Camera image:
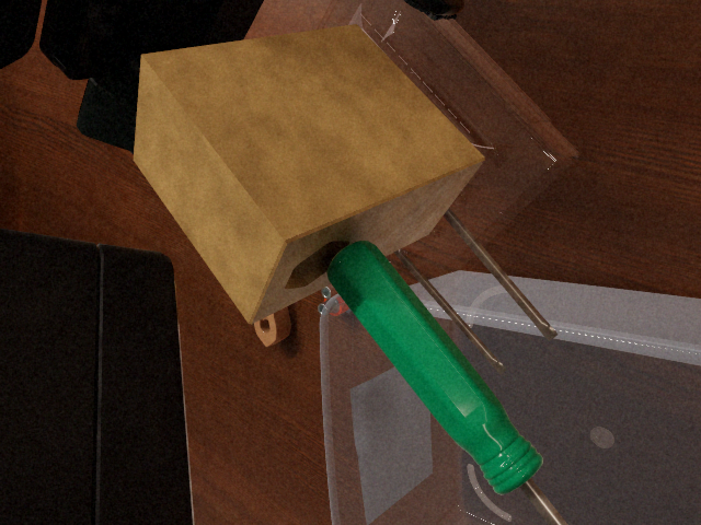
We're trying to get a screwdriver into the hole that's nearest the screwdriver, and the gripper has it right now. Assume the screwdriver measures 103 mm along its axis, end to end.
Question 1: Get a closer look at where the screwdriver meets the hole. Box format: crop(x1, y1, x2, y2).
crop(230, 210, 500, 480)
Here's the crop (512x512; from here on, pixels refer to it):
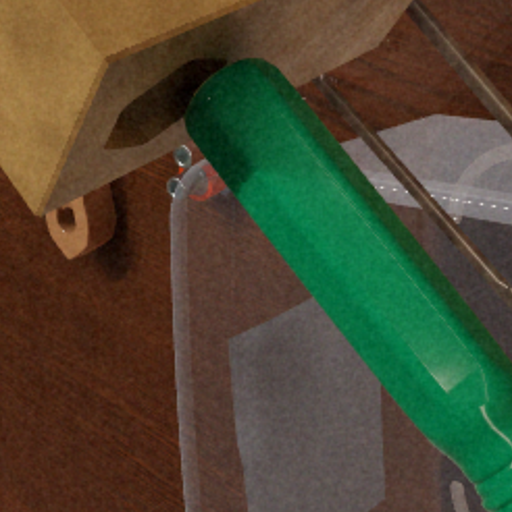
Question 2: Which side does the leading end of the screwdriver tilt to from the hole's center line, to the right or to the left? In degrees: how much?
right, 0.6°
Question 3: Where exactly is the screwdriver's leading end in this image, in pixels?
(217, 80)
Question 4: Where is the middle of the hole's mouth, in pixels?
(166, 104)
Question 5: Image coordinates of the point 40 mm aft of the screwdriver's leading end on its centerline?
(466, 396)
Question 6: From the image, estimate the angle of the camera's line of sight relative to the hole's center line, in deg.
71.7°
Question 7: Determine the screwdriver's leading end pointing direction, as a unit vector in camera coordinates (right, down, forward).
[-0.59, -0.75, 0.28]
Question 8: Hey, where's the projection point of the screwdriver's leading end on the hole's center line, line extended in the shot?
(174, 114)
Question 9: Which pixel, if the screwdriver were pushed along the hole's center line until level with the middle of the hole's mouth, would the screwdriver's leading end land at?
(209, 70)
